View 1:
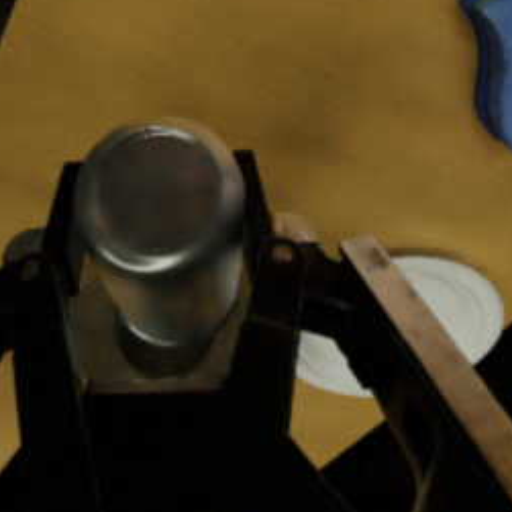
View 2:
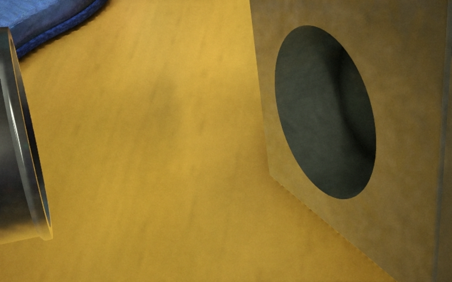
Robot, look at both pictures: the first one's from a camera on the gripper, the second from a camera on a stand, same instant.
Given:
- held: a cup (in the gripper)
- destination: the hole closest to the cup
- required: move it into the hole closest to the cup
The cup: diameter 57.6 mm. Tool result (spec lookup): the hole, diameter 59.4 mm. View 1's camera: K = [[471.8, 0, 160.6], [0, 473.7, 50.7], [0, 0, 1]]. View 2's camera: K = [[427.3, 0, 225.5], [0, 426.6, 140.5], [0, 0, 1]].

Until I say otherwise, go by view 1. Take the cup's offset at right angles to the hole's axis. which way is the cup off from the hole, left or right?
right
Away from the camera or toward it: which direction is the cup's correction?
Away from the camera.
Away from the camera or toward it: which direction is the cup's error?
Toward the camera.
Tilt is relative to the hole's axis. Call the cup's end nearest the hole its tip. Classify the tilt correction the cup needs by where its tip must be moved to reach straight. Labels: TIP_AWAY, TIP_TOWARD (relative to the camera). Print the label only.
TIP_TOWARD
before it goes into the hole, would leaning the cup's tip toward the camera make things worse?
no
